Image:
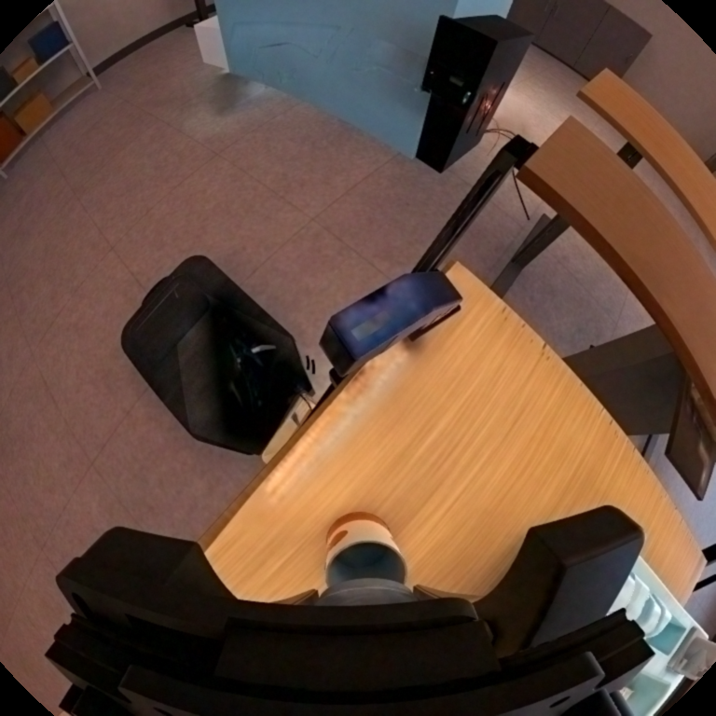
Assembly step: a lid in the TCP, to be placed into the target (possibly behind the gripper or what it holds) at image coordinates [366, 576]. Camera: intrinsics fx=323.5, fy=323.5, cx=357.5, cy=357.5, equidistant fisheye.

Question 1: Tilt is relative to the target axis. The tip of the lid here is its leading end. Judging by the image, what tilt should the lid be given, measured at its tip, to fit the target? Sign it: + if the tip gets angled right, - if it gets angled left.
-7°

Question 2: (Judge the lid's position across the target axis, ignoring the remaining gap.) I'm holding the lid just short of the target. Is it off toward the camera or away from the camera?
It's off toward the camera.

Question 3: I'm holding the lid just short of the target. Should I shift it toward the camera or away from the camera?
I should shift it away from the camera.

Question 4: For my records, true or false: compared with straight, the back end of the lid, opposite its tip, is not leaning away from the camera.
False

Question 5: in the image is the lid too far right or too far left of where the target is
too far left

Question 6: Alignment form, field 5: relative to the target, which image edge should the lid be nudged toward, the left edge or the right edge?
Right edge

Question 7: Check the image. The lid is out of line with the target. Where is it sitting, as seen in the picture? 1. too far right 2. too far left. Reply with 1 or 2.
2
